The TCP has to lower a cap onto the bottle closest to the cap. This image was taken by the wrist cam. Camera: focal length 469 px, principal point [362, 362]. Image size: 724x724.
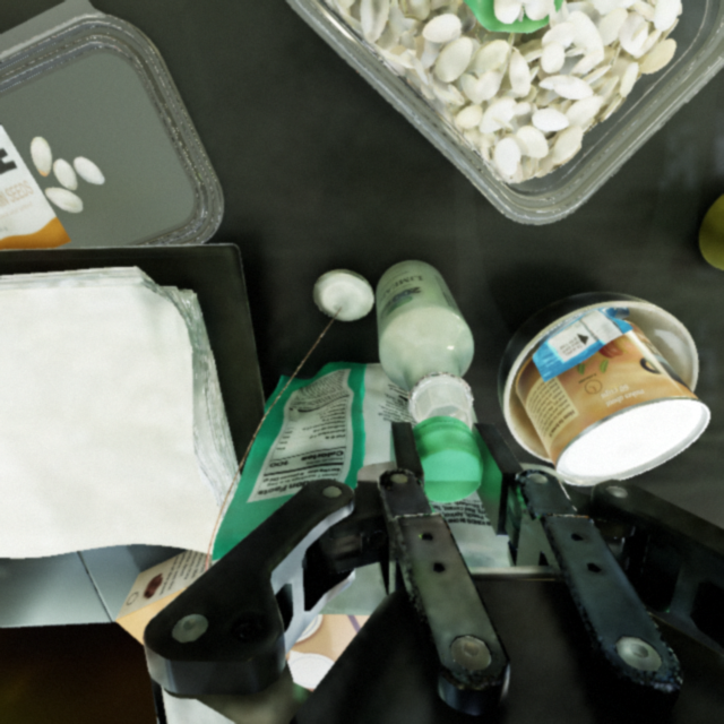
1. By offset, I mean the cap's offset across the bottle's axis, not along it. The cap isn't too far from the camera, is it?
Yes, it is.
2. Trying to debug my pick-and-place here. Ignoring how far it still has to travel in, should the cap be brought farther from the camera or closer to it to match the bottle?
Closer
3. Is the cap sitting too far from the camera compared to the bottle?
Yes
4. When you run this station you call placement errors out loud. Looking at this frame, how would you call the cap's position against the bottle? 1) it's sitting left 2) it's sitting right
1
